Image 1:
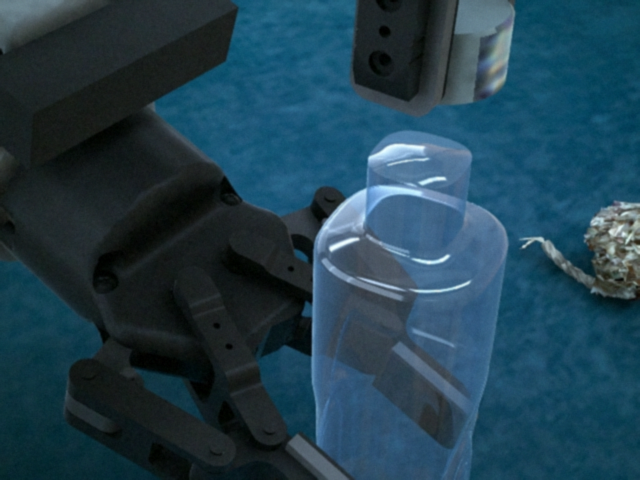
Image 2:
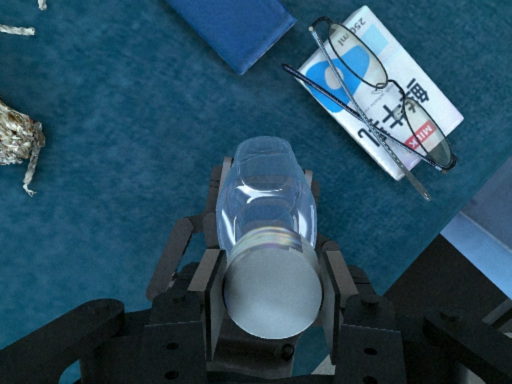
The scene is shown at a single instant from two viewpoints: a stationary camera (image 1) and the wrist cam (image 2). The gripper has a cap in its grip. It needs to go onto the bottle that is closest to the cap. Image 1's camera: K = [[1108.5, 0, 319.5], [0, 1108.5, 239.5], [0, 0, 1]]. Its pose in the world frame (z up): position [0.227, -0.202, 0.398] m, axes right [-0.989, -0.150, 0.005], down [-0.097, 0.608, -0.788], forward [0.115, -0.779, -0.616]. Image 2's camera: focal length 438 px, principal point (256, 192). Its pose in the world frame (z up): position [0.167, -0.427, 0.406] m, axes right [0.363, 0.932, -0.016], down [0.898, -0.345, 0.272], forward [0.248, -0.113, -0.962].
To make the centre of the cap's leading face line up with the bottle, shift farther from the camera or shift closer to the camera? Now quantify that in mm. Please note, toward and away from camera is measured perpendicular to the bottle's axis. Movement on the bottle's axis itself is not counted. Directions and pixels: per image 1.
3 mm farther

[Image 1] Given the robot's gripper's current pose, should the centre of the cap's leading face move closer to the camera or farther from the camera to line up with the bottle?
farther
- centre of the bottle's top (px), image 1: (420, 157)
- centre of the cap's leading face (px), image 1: (436, 71)
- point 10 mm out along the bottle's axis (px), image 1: (422, 126)
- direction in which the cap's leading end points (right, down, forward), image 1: [-0.01, 0.80, 0.60]
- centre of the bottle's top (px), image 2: (267, 248)
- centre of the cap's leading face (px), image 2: (273, 270)
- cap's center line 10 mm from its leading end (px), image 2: (273, 283)
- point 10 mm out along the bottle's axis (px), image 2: (267, 258)
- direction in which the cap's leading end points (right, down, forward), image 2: [0.04, -0.27, 0.96]
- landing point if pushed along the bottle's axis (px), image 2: (271, 240)
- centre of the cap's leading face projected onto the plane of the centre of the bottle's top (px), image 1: (429, 165)

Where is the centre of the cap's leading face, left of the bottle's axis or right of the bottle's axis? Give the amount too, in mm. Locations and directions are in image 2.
2 mm right

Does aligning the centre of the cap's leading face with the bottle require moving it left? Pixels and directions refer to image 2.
yes
